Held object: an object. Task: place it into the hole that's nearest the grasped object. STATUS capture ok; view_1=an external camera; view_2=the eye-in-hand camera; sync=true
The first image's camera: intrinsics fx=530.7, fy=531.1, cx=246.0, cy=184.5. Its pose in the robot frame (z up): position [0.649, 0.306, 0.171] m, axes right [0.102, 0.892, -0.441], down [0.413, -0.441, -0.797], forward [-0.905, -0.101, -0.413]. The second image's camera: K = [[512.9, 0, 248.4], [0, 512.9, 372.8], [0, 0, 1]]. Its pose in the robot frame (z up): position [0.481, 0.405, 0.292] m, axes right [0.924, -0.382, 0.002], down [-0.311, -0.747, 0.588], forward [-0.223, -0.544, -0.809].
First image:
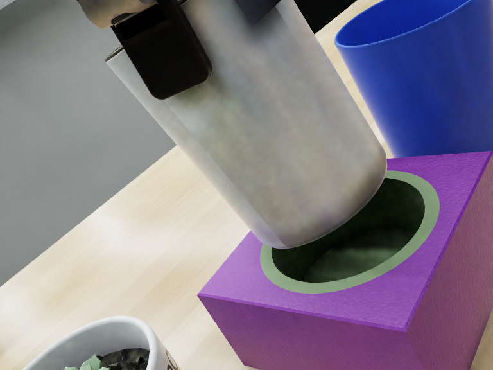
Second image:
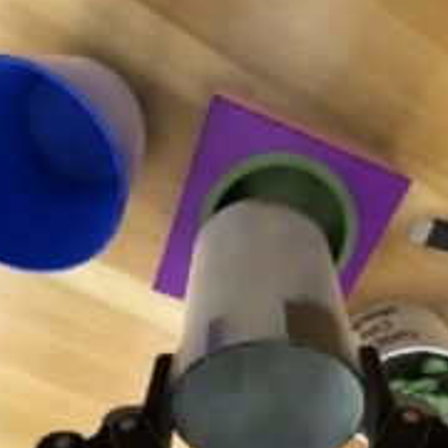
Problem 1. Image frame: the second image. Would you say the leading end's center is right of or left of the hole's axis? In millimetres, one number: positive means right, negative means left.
-9.1
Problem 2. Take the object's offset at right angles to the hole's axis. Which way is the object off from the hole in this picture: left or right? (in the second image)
left
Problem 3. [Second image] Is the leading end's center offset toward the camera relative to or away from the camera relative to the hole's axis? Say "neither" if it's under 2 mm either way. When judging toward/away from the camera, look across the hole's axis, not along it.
Away
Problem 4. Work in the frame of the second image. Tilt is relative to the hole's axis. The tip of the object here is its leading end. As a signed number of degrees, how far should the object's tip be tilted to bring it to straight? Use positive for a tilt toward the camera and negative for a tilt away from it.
-10°
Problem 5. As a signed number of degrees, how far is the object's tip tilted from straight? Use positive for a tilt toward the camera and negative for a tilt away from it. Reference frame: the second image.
+10°
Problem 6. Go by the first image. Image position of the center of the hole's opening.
(344, 225)
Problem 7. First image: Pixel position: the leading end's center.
(322, 197)
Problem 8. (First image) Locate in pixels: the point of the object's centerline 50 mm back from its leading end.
(255, 105)
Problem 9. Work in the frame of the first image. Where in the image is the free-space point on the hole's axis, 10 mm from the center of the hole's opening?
(335, 206)
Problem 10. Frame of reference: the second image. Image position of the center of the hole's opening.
(277, 236)
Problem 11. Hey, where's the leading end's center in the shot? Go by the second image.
(260, 257)
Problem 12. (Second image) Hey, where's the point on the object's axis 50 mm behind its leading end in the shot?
(263, 324)
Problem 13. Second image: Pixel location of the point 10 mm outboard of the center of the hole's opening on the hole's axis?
(278, 243)
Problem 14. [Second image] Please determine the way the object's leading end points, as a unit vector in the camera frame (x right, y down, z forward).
[-0.01, -0.72, 0.70]
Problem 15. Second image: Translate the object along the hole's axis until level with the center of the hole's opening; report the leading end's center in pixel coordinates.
(260, 249)
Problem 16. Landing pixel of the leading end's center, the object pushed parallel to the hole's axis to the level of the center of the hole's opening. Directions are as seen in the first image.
(331, 216)
